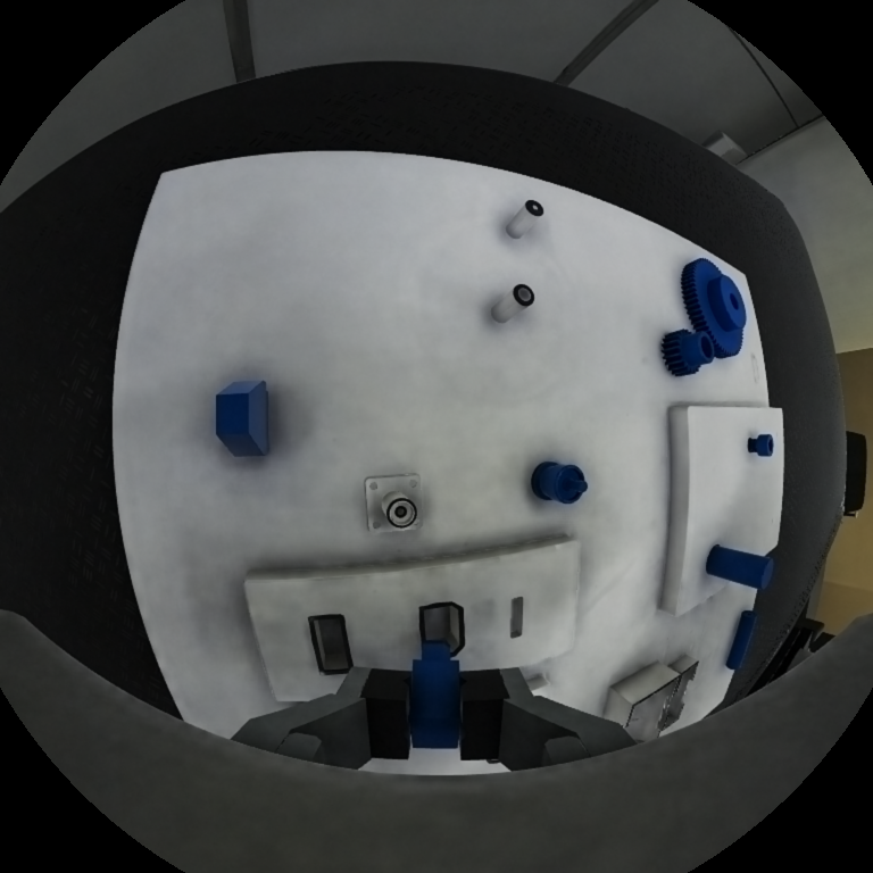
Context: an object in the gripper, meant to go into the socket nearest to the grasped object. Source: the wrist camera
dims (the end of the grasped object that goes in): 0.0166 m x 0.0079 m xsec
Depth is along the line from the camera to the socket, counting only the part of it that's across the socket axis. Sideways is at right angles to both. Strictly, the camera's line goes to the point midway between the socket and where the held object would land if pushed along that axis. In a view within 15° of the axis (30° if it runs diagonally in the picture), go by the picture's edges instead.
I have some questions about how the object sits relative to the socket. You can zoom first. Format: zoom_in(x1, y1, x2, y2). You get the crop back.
zoom_in(330, 550, 560, 780)
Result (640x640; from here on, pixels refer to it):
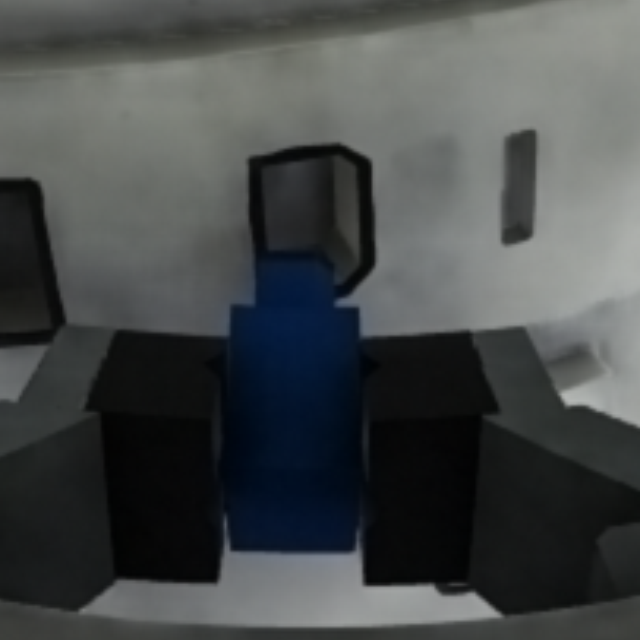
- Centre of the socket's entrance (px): [313, 228]
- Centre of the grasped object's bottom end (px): [296, 297]
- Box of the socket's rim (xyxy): [261, 156, 362, 300]
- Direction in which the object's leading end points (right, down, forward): [0.01, -0.30, 0.96]
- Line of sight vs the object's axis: 54°
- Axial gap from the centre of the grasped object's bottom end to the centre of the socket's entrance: 13 mm
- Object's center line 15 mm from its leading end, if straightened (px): [336, 379]
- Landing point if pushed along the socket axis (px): [268, 238]
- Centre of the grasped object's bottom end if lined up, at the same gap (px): [346, 285]

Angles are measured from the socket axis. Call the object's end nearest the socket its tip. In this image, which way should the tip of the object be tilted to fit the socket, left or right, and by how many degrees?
Left, 21 degrees

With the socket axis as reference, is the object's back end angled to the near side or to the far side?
Far side
